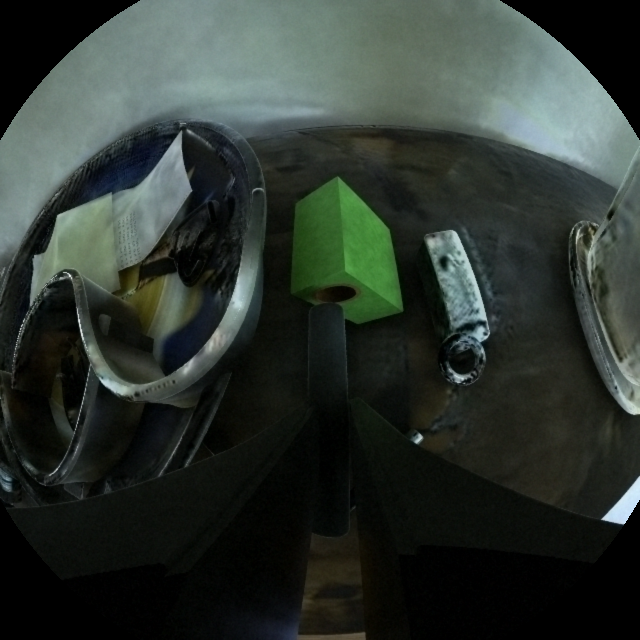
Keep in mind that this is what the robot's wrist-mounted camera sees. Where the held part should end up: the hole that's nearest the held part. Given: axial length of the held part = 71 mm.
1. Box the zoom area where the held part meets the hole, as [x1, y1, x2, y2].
[220, 210, 440, 430]
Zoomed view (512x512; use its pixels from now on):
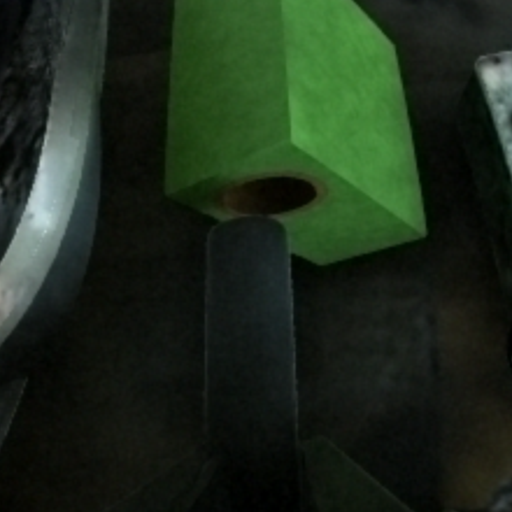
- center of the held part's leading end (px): (247, 225)
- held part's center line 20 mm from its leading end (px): (250, 371)
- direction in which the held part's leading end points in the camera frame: [-0.01, -0.94, 0.35]
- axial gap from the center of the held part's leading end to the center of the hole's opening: 5.8 mm
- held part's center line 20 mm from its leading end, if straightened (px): (250, 371)
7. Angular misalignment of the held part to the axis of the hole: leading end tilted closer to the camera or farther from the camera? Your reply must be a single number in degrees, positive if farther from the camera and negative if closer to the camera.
0
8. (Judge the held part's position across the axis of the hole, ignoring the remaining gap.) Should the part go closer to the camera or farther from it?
Farther
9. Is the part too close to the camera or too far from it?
Too close
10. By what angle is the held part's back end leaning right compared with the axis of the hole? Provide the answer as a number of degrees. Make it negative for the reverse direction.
0
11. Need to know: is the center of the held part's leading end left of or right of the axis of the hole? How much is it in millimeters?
3.3 mm left
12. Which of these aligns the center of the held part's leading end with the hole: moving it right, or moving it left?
right
